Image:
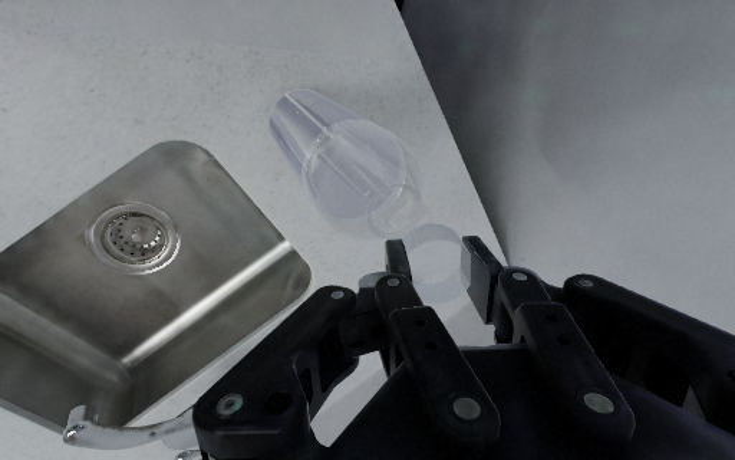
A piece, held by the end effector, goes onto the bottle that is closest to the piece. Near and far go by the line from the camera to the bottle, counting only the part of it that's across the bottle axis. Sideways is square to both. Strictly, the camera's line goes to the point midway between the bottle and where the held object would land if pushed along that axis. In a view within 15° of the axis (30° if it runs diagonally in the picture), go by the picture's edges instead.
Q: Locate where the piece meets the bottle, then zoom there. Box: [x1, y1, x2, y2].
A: [350, 160, 520, 330]
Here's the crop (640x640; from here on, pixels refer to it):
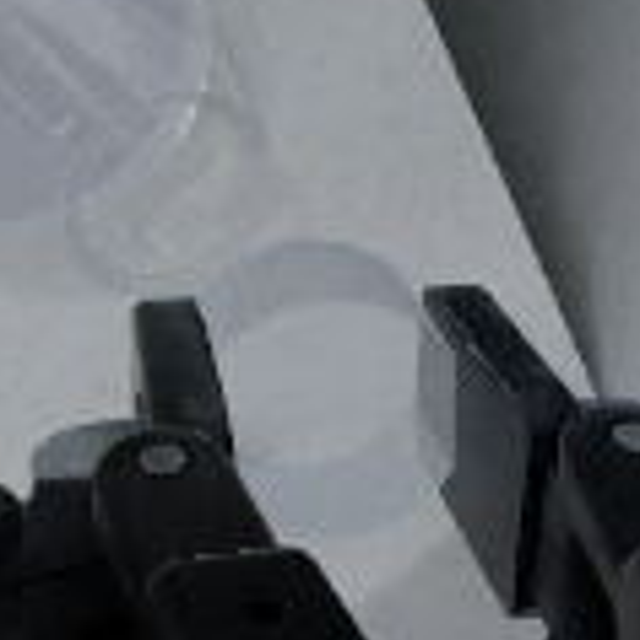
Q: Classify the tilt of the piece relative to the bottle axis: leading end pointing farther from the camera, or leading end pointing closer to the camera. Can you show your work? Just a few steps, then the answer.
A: Leading end at [303, 355]
10 mm back along its center line: [318, 394]
If it were straight, that would be at [345, 397]
The difference has a component of 17.8 px closer to the camera
At about 6.64 px/mm, that's 17.8 / 6.64 = 2.7 mm
Its rear end leans asin(2.7 / 10) = 16° that way, so its leading end points farther from the camera
Final answer: Farther
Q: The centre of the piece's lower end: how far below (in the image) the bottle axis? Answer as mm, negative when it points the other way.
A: 2.9
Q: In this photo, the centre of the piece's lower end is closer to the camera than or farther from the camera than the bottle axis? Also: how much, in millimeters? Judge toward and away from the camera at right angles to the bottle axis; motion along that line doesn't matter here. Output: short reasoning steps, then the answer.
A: Leading end at [303, 355], bottle at [174, 200]
Gap along the axis ≈ 44.1 mm
Pushed straight on, it lands at [155, 210]
Its miss has a component of 6.4 px closer to the camera
Scale that way ≈ 5.82 px/mm
Offset = 6.4 / 5.82 = 1.1 mm
Final answer: Closer, 1.1 mm
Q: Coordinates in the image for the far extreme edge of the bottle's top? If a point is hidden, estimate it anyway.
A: [241, 265]
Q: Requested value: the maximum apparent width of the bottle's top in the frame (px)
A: 231 px
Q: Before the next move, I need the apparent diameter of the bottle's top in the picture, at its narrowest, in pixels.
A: 192 px
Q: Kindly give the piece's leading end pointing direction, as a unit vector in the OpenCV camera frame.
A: [-0.02, -0.38, 0.93]
